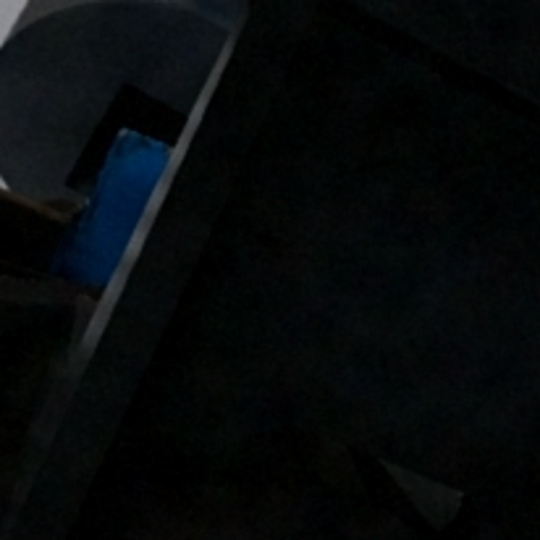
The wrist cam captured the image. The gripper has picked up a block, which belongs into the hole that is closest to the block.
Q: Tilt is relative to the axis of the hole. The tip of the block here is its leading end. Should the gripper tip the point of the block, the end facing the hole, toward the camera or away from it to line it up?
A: Away from it

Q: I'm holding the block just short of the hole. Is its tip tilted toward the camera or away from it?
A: Toward the camera.

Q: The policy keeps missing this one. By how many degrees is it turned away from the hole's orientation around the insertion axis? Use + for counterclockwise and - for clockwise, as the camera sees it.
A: 6°

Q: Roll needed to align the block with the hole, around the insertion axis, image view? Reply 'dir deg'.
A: cw 6

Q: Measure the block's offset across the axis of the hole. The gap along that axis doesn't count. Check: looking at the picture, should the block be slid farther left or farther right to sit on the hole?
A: Farther left

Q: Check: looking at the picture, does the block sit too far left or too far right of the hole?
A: Too far right

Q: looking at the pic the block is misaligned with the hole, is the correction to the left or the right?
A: to the left
